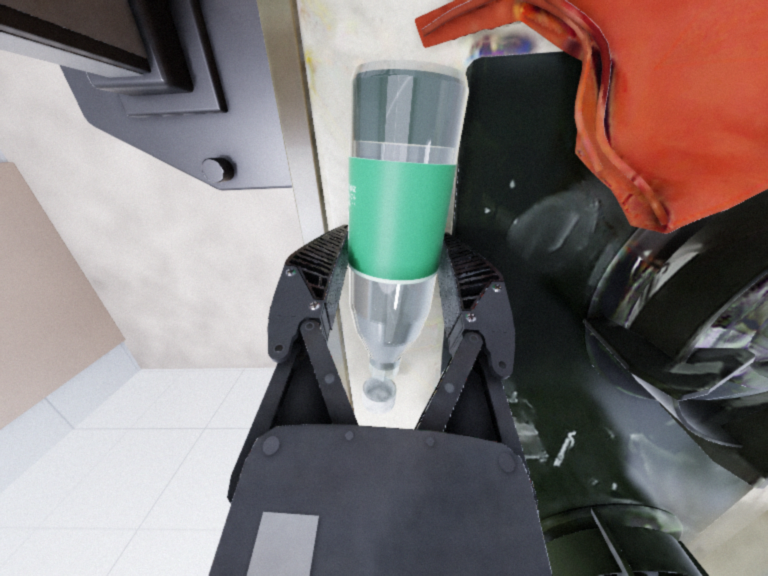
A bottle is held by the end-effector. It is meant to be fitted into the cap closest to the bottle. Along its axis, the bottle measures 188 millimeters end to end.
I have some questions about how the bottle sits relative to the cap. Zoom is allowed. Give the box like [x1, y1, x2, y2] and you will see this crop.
[310, 260, 480, 430]
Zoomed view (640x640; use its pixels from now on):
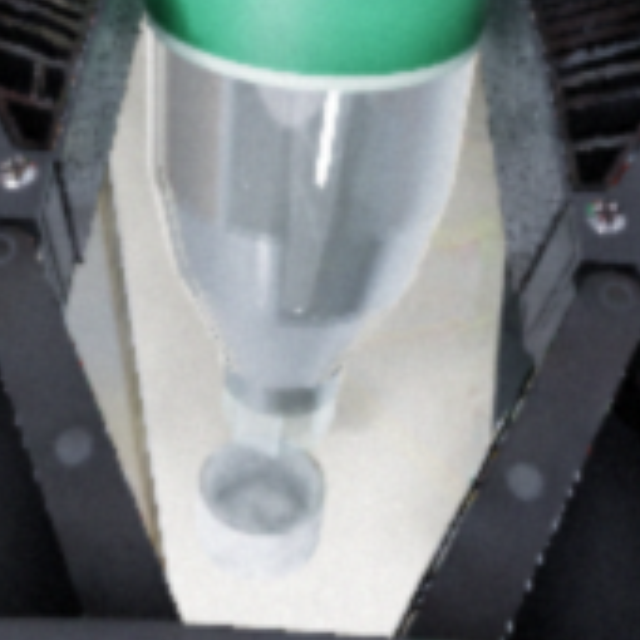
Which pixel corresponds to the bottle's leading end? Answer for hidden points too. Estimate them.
(277, 414)
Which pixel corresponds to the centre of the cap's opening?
(262, 481)
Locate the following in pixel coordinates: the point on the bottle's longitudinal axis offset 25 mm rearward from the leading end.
(285, 324)
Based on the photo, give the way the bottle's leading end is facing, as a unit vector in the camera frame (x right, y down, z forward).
[-0.07, 0.88, 0.47]
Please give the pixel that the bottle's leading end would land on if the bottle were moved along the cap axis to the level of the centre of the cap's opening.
(271, 481)
